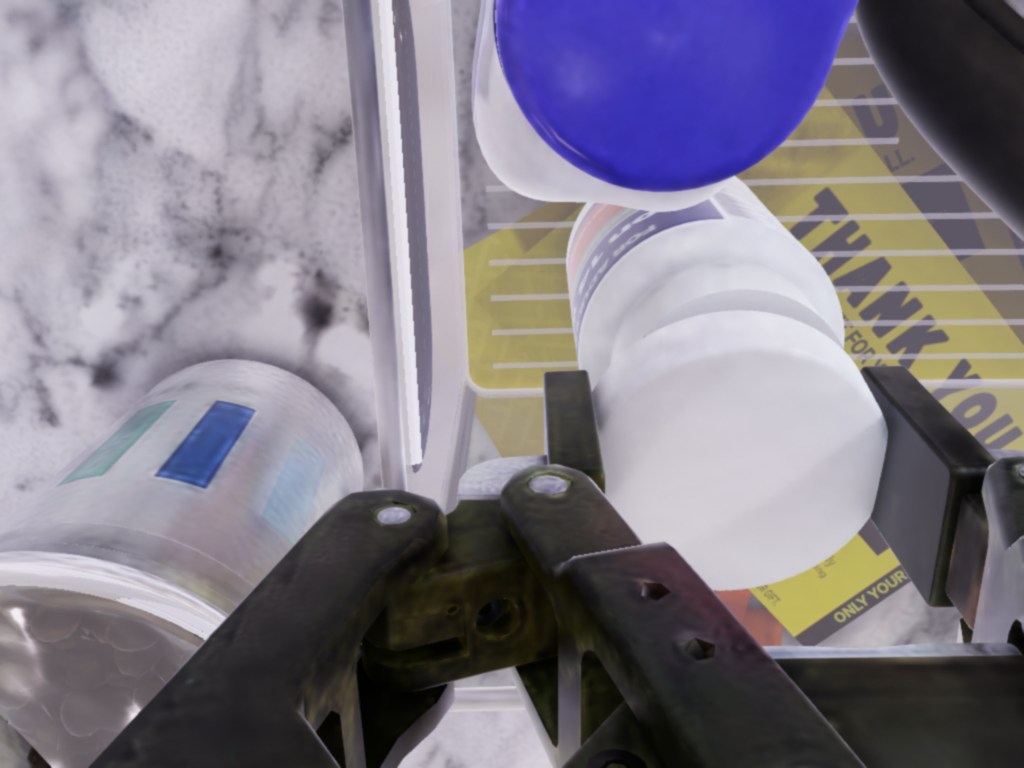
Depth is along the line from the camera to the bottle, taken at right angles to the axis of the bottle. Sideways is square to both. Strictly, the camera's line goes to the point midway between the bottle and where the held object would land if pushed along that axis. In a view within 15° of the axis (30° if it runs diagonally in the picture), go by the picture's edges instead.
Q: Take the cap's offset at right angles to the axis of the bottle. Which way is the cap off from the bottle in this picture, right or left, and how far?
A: Left, 4.1 mm
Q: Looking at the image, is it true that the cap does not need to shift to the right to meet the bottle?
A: No
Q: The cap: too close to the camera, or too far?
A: Too close
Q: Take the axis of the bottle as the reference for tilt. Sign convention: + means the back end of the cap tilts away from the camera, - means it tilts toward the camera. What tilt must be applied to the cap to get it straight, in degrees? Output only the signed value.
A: -7
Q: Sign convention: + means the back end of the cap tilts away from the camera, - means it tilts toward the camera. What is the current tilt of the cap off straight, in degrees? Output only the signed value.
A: +7
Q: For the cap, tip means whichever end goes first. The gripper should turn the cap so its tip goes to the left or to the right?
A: So the tip goes to the left.
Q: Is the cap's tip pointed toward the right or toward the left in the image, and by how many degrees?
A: Toward the right, 3°
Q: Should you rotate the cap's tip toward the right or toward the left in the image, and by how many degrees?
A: Toward the left, 3°
